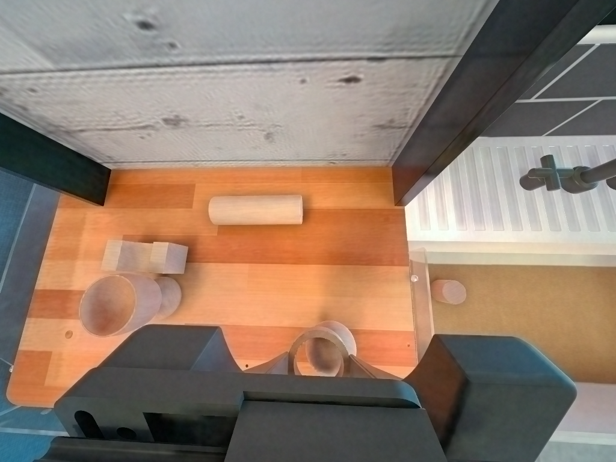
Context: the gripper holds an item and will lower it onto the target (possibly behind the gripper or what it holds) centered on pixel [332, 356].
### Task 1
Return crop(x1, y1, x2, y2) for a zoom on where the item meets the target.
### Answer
crop(270, 300, 370, 400)
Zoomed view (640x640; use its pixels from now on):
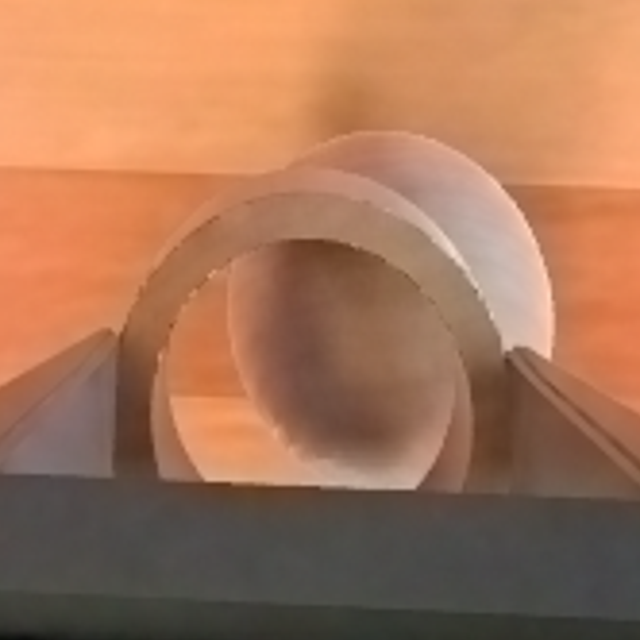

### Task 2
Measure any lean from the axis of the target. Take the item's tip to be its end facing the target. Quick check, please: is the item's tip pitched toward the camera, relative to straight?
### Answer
No

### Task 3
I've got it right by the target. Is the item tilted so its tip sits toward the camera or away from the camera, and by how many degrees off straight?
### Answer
Tip away from the camera, 3.8°

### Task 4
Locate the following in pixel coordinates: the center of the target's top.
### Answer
(396, 363)

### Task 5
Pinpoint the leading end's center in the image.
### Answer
(310, 367)

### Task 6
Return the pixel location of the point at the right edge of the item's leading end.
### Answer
(496, 359)

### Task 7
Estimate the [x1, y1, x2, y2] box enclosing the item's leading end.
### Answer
[127, 167, 497, 583]

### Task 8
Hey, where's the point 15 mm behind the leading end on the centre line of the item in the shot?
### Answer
(311, 413)

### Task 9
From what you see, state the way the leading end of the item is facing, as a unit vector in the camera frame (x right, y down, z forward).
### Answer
[0.04, 0.27, 0.96]

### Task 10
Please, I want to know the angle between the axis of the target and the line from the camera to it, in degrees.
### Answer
19.0°

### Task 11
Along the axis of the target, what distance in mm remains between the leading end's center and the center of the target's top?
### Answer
3.1 mm

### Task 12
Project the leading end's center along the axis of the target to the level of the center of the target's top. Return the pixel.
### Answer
(310, 357)
